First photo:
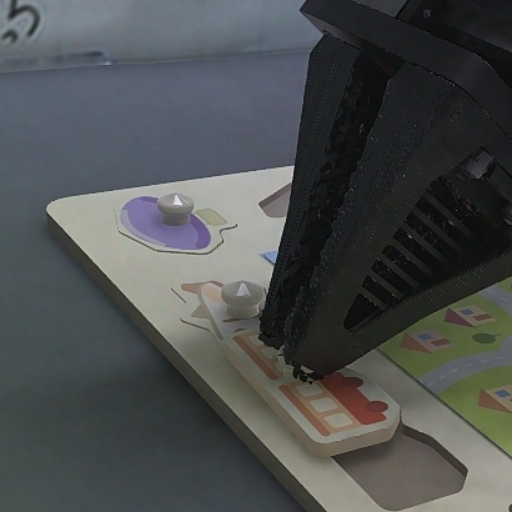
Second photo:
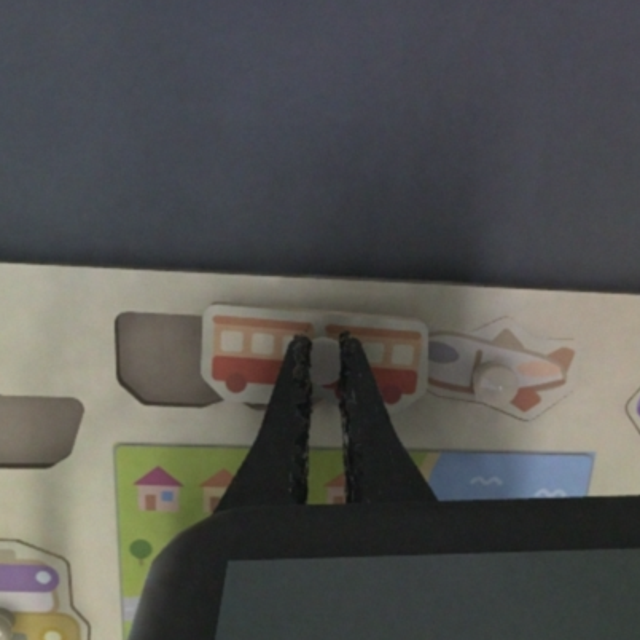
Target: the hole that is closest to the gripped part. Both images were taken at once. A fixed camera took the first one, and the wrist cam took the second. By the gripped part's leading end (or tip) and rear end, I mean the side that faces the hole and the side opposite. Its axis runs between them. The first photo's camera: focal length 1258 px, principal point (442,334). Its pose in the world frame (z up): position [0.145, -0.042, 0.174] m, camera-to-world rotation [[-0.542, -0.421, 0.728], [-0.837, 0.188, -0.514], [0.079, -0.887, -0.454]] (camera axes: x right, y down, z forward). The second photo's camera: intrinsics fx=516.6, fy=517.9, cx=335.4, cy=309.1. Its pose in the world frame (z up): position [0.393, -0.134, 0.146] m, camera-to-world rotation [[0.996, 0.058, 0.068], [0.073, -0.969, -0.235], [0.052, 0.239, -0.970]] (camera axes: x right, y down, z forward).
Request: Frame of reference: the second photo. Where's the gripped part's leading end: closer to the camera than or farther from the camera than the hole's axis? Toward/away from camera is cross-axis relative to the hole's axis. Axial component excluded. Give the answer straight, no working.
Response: Closer
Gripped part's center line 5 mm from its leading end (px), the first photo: (310,371)

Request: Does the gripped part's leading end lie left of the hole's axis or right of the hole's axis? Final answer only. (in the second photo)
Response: Right
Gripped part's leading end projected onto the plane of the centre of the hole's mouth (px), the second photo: (317,354)
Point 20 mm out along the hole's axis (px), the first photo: (374,365)
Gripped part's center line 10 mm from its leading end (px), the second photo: (317,368)
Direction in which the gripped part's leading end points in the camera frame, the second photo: [-0.05, -0.22, 0.97]
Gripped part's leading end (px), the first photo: (310,387)
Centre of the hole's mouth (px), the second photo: (229,364)
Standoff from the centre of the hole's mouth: 0.2 cm

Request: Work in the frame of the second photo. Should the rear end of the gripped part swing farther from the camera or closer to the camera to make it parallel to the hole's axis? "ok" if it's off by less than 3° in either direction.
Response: ok
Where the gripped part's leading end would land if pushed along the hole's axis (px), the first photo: (310,393)

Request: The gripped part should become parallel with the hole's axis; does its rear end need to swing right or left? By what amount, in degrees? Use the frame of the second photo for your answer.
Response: 0°

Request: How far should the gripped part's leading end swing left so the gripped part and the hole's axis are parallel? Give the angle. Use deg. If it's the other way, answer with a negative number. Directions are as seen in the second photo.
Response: 0
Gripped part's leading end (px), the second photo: (317,356)
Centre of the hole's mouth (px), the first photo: (370,434)

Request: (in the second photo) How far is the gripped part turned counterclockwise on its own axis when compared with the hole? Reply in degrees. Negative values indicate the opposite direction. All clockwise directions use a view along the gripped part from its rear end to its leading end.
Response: -1

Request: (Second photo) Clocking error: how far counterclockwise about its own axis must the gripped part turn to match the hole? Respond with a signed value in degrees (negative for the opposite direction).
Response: 1
